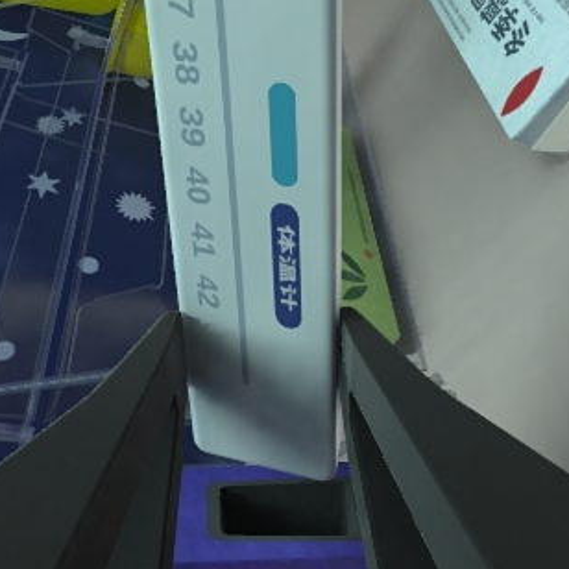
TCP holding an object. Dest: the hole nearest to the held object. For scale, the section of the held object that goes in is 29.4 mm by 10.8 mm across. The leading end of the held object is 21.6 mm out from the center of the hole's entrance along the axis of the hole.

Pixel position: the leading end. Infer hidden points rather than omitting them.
(267, 452)

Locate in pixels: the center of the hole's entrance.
(286, 510)

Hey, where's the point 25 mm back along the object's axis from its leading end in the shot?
(262, 352)

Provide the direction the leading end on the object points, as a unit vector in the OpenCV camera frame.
[0.06, 0.93, 0.35]

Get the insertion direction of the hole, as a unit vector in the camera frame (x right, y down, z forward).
[0.07, 0.86, 0.51]

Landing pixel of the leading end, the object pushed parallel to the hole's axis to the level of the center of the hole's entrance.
(271, 510)

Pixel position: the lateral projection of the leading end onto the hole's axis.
(284, 452)

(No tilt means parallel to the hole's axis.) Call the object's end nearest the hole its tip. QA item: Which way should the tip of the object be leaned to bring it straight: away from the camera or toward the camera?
The tip should be leaned 10° away from the camera.

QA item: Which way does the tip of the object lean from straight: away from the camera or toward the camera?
The tip leans 10° toward the camera.

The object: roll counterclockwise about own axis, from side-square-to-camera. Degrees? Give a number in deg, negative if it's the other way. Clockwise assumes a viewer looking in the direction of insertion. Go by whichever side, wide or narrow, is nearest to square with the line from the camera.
-15

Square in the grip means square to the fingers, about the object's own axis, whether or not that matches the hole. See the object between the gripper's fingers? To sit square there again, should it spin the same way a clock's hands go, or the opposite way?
It should spin the opposite way to a clock's hands, by 14°.

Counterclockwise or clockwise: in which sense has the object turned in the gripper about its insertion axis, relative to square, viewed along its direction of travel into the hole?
Clockwise

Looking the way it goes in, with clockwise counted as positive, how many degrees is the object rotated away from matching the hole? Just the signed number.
+15

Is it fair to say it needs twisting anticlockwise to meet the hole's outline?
Yes
